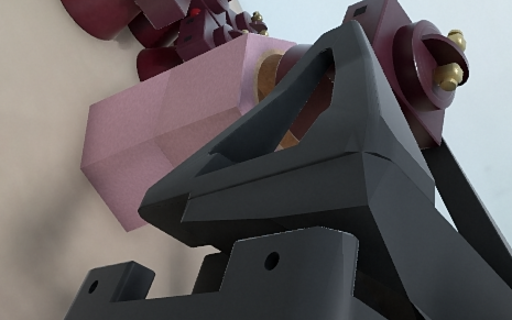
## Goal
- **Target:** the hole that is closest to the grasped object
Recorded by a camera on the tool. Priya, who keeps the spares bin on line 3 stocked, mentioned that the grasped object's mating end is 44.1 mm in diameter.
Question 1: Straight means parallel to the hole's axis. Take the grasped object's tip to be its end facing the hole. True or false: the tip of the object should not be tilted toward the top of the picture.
True
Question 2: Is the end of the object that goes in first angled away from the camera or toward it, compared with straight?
away
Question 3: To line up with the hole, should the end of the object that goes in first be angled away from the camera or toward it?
toward
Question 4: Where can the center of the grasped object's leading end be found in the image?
[313, 96]
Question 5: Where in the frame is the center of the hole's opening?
[292, 104]
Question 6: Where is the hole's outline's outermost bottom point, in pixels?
[309, 154]
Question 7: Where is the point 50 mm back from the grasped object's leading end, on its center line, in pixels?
[424, 66]
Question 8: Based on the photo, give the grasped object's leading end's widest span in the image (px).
108 px
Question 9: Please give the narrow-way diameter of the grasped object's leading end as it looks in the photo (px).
69 px
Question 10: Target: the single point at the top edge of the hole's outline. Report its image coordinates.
[274, 54]
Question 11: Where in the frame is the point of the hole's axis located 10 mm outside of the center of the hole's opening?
[311, 97]
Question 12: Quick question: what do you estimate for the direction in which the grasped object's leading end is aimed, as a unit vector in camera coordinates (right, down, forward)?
[-0.76, 0.20, 0.62]
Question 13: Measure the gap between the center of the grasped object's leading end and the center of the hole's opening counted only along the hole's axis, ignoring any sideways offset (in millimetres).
11.0 mm
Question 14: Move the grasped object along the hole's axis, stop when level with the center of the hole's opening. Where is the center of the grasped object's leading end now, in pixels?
[291, 103]
